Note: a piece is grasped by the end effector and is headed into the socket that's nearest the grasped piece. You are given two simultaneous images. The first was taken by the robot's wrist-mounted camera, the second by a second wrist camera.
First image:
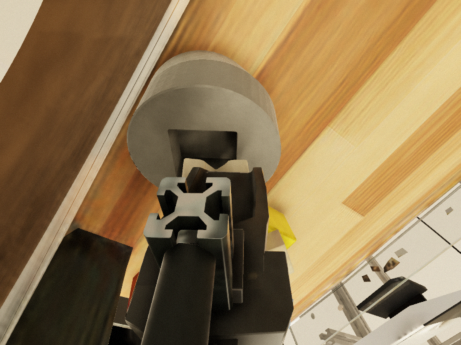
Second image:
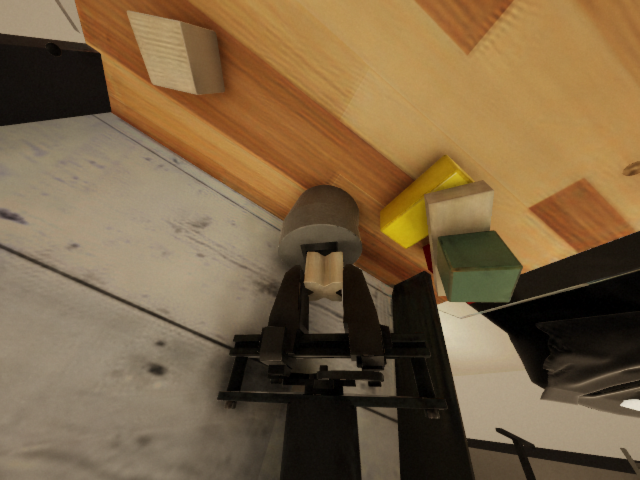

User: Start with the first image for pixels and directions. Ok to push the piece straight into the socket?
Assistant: Not yet. Swing the piece's back end 5° left and 4° to the far side, pivoting on its leading end. Roll it 3° counterclockwise, as seen from its back end. Move the piece 6 mm left and 3 mm to the near side. Then push it straight in.
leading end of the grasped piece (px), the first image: (215, 181)
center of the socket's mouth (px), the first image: (204, 156)
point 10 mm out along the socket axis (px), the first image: (202, 172)
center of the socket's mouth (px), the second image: (320, 254)
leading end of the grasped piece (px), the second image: (324, 262)
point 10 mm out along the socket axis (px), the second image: (320, 264)
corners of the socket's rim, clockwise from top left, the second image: (299, 244), (337, 241), (338, 262), (305, 264)
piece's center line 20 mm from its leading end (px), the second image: (324, 286)
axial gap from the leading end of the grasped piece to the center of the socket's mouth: 12 mm
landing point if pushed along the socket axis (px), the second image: (324, 249)
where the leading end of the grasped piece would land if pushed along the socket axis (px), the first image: (216, 162)
